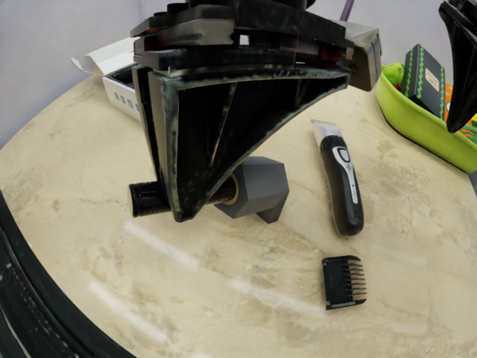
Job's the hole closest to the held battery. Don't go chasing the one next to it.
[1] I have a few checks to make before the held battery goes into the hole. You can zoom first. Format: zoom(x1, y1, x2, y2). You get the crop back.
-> zoom(80, 90, 240, 250)
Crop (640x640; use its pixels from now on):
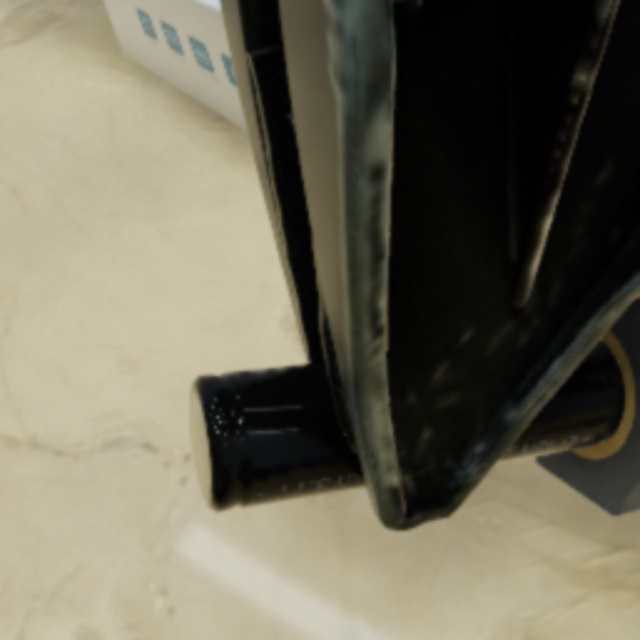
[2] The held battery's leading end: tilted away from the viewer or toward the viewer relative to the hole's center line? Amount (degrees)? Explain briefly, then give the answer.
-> Leading end at (597, 389)
50 mm back along its center line: (313, 426)
If it were straight, that would be at (319, 426)
The difference has a component of 6.4 px away from the viewer
At about 2.46 px/mm, that's 6.4 / 2.46 = 2.6 mm
Its back end leans asin(2.6 / 50) = 3° that way, so its leading end points toward the viewer
=> toward, 3 degrees
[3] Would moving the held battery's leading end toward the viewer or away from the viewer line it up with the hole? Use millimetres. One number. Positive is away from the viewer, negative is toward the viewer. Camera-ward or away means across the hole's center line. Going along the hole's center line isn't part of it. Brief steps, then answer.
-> Leading end at (597, 389), hole at (587, 390)
Gap along the axis ≈ 2.8 mm
Pushed straight in, it lands at (609, 388)
Its miss has a component of 22.8 px toward the viewer
Scale that way ≈ 3.67 px/mm
Offset = 22.8 / 3.67 = 6.2 mm
=> 6.2
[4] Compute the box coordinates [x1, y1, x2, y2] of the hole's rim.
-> [553, 334, 625, 445]
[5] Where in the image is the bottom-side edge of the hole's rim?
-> (594, 446)
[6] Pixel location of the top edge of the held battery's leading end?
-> (590, 336)
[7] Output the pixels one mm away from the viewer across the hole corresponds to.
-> 3.5
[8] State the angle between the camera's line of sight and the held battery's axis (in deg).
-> 53 degrees
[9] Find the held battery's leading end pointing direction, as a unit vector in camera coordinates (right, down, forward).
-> [0.76, -0.08, 0.64]
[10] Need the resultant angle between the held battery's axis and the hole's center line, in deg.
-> 3 degrees
